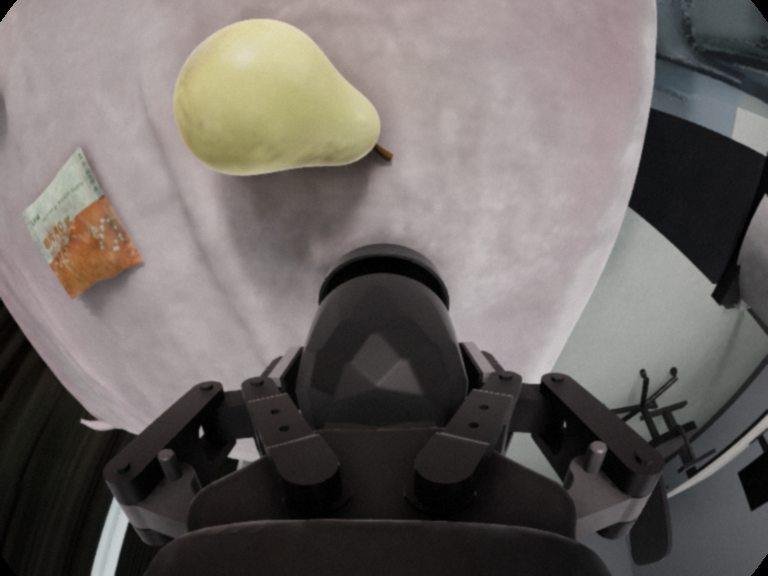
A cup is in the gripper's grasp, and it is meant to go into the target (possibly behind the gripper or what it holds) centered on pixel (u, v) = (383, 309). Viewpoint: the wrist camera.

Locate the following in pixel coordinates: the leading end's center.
[382, 340]

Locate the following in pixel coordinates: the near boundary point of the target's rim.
[385, 256]

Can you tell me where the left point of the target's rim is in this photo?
[321, 307]

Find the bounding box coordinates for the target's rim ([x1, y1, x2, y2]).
[321, 257, 445, 351]

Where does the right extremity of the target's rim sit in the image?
[445, 311]

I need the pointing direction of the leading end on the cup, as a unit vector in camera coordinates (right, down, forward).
[0.00, -0.38, 0.92]

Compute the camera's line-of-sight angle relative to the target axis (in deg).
41.5

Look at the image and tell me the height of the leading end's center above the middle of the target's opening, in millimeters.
35

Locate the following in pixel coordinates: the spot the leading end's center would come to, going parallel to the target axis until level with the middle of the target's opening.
[383, 298]

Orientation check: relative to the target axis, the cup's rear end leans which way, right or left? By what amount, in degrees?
1.1° right

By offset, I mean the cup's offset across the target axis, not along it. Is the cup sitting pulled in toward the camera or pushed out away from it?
Pulled in toward the camera, 9 mm.

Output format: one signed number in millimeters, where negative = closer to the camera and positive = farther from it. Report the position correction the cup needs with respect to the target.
9

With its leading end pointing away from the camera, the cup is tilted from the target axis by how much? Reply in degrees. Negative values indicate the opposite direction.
15.3
